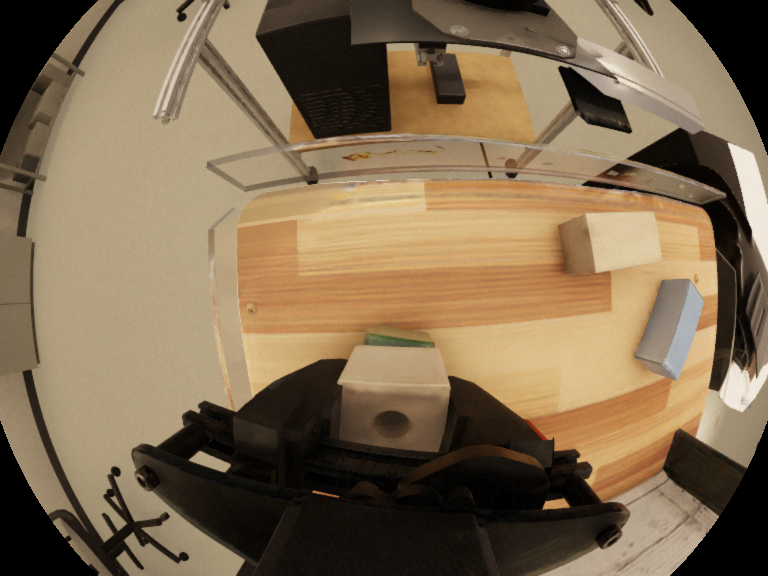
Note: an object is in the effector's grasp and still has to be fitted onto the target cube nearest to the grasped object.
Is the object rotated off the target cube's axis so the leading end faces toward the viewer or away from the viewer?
toward
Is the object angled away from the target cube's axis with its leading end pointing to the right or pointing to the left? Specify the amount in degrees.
right, 1.3°
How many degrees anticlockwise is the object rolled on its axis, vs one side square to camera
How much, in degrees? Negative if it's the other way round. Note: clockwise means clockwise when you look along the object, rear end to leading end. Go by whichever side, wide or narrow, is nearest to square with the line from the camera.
2.1
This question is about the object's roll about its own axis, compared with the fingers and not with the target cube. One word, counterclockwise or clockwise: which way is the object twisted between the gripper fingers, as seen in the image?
counterclockwise
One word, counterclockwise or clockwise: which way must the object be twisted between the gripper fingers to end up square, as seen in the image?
clockwise
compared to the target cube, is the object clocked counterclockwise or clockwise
counterclockwise
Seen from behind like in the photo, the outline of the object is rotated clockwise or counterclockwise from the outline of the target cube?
counterclockwise
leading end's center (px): [395, 381]
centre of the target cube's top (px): [395, 372]
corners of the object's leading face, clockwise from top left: [355, 343], [439, 347], [432, 414], [356, 410]
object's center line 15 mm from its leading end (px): [393, 403]
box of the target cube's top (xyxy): [356, 332, 435, 408]
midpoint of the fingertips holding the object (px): [394, 394]
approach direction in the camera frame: [0.05, 0.00, 1.00]
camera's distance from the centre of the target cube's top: 11.7 cm
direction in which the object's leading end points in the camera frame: [0.08, -0.16, 0.98]
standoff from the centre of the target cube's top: 1.15 cm
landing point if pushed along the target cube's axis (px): [396, 372]
